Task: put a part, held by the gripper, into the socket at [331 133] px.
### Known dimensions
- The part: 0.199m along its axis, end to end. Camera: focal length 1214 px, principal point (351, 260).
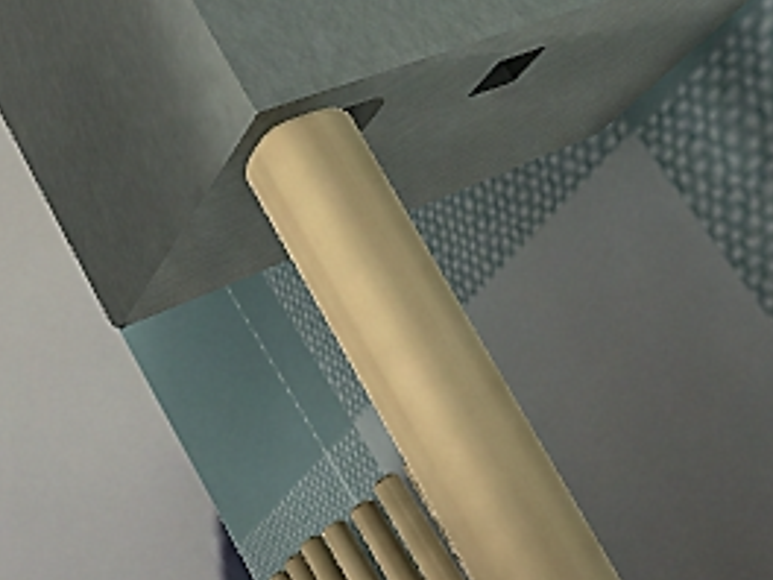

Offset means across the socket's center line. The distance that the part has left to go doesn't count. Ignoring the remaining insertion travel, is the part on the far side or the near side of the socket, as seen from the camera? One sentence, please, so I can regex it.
It is on the near side.

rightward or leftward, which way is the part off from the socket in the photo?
leftward

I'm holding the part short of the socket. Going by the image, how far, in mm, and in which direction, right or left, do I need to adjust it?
2.1 mm, right
